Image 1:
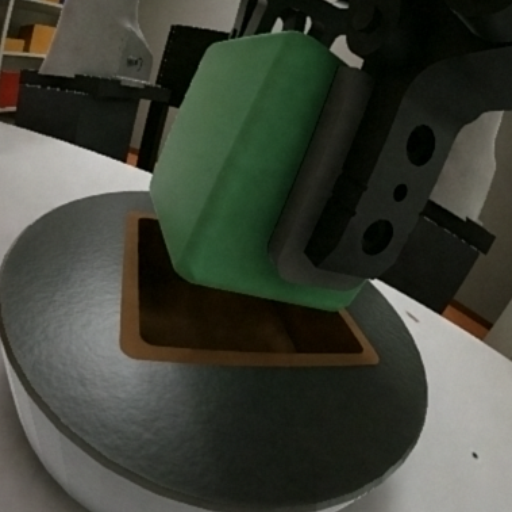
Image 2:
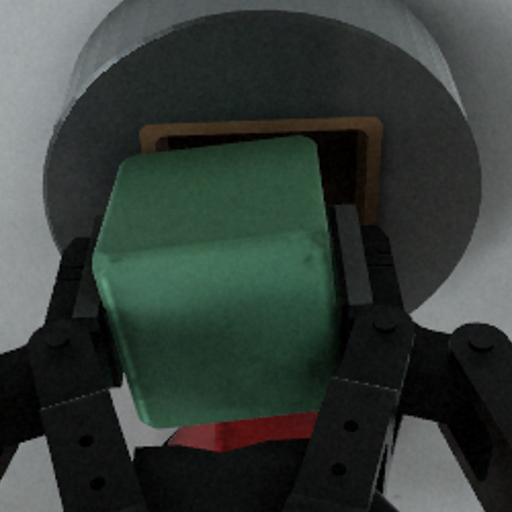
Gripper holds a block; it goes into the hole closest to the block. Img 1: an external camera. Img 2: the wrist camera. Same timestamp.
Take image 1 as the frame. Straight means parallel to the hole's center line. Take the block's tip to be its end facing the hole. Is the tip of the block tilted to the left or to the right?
The tip is tilted to the left.

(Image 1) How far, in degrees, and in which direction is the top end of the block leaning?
7° to the right

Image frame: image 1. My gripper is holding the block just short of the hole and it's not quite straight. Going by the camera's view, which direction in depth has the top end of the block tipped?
Away from the camera

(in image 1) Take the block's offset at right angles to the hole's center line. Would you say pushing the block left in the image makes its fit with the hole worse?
Yes

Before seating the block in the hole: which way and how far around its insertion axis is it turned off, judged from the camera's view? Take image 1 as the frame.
counterclockwise 5°

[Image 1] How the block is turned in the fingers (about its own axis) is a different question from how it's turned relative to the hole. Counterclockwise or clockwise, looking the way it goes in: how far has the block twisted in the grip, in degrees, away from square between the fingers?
counterclockwise, 6 degrees

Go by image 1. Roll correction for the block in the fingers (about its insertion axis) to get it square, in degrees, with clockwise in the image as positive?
6°

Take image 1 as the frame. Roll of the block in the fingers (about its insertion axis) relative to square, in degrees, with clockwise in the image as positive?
-6°

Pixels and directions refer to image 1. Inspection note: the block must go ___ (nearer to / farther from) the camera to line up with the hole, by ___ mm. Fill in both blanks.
Nearer to, 8.1 mm

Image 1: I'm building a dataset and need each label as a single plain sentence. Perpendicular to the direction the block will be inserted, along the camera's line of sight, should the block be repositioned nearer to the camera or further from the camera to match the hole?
It should be repositioned nearer to the camera.

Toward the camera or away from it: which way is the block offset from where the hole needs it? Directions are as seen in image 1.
Away
